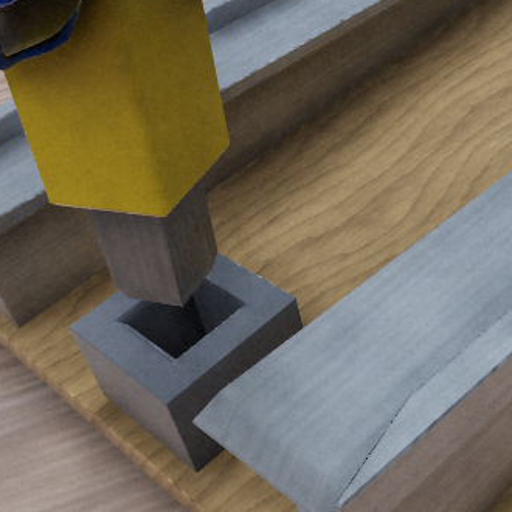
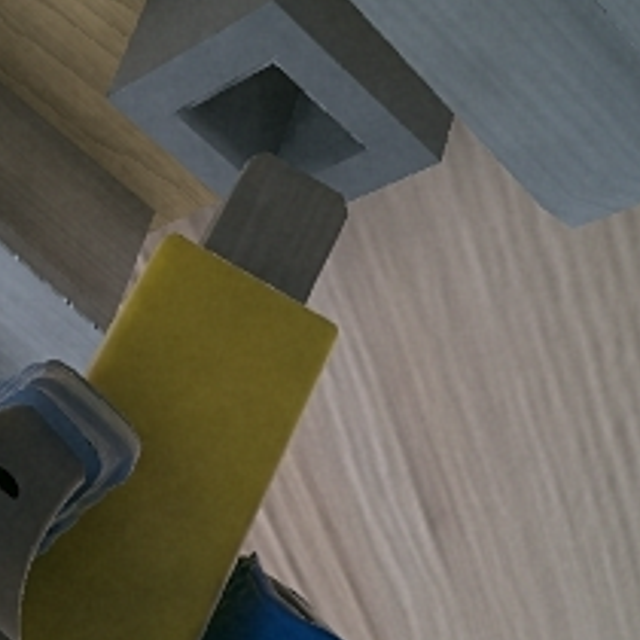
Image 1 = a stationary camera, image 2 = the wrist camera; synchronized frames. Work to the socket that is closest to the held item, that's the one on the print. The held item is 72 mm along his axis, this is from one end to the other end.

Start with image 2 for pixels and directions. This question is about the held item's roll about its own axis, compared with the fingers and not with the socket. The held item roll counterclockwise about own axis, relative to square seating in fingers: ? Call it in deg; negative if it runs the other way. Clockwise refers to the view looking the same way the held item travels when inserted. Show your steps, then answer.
Across its leading end, its midline runs from (245, 171) to (331, 220)
Square in the fingers, that would run from (255, 163) to (321, 228)
So it's rolled about 22° counterclockwise
Final answer: 22
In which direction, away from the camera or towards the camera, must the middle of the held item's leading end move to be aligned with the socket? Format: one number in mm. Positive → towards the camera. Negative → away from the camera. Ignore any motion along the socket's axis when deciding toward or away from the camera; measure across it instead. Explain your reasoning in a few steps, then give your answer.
Image 2: leading end at (288, 196), socket at (269, 130)
Image 1: leading end at (170, 284), socket at (179, 312)
Let g be the gap along the axis, d the offset away from image 2's camera, and s the offset to the right in image 2
s ≈ 4.4 mm
In image 2 it looks 5.9 mm out along the axis: 0.76 g + 0.65 d - 0.01 s = 5.9
In image 1 it looks 0.3 mm across the axis (right is positive): -0.85 d - 0.52 s = 0.3
Solving: g = 10.4 mm, d = -3.0 mm
Final answer: -3.0
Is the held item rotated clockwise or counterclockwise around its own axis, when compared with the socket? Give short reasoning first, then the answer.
Across its leading end, its midline runs from (245, 171) to (331, 220)
Matched to the socket, that would run from (256, 162) to (320, 229)
So it's rolled about 24° counterclockwise
Final answer: counterclockwise
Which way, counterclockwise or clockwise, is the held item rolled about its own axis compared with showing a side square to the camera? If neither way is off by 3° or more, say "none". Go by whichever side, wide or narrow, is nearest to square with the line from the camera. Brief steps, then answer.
Across its leading end, its midline runs from (245, 171) to (331, 220)
Square to the camera, that would run from (244, 174) to (333, 218)
So it's rolled about 5° clockwise
Final answer: clockwise
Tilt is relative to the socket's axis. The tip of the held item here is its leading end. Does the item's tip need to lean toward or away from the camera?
It needs to lean toward the camera.
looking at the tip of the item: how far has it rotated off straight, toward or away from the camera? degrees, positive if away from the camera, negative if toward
+2°
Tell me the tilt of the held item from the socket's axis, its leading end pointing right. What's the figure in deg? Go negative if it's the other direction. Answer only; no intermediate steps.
7
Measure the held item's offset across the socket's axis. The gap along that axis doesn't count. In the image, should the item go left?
Yes
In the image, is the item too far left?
No
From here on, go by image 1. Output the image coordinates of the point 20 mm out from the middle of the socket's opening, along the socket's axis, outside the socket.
(142, 218)
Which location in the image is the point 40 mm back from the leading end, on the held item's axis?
(100, 26)
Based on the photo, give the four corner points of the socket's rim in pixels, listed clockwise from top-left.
(118, 320), (185, 269), (242, 304), (172, 359)
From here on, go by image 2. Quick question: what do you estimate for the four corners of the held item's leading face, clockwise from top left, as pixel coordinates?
(263, 143), (352, 193), (312, 246), (228, 198)
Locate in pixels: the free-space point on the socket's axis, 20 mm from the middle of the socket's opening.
(221, 266)
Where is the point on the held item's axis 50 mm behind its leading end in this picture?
(102, 563)
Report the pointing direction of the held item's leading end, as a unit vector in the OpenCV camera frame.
[0.41, -0.76, 0.51]
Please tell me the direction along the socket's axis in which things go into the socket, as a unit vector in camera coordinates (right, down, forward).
[0.31, -0.82, 0.49]
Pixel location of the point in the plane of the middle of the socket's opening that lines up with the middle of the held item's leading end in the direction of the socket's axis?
(312, 125)
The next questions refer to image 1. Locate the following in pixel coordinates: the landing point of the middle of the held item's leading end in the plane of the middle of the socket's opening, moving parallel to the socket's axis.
(189, 331)
